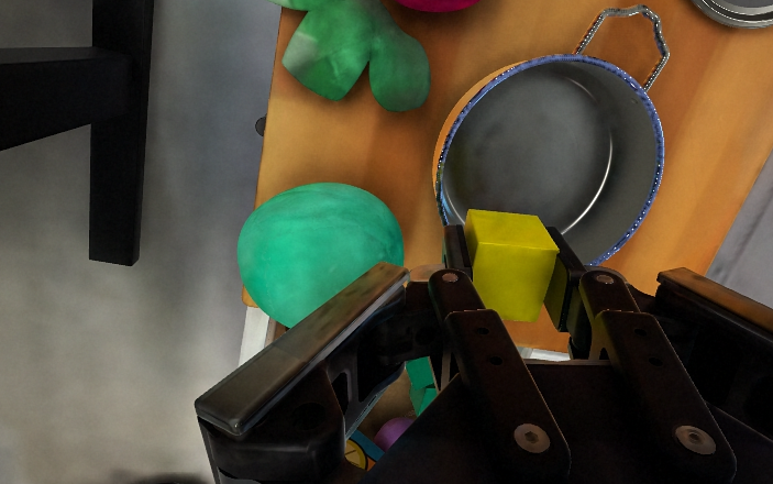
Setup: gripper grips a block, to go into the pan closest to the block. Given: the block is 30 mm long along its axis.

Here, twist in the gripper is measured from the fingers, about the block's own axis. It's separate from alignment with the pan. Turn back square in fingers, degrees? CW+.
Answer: -8°
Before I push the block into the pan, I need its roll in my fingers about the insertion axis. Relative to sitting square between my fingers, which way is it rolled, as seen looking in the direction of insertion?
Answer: Clockwise
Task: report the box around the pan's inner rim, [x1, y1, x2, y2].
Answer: [441, 60, 659, 280]
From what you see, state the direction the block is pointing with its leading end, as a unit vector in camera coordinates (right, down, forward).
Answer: [-0.06, -0.41, 0.91]
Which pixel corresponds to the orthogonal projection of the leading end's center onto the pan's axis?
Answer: [572, 194]
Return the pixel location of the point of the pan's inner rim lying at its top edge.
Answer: [567, 60]
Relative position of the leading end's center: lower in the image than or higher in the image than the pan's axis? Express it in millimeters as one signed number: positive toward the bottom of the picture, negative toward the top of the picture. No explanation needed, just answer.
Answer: 19.6
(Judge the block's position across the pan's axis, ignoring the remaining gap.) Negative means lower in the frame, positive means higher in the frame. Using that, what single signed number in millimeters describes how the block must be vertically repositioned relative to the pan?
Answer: +19.6 mm
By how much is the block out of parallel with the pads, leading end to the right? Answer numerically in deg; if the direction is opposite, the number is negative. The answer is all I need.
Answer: -3
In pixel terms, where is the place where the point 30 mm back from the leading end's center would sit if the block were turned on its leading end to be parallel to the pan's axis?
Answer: [521, 282]
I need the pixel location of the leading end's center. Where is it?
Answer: [494, 245]
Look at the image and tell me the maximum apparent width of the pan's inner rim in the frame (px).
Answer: 235 px
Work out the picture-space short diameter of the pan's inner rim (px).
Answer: 200 px
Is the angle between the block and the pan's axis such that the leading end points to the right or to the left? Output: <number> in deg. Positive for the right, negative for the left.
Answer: 4
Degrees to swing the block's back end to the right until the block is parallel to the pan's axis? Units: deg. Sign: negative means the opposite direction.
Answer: 4
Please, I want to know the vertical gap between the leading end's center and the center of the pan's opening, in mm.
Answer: 18.0 mm
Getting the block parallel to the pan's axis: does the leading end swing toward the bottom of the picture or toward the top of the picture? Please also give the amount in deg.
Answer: Down, 2 degrees
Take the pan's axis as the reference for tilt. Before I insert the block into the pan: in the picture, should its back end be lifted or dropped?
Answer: Lifted
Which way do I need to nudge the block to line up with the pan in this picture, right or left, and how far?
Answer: Right, 29.0 mm
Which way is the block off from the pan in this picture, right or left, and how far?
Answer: Left, 29.0 mm
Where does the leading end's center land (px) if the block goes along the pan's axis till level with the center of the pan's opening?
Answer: [482, 227]
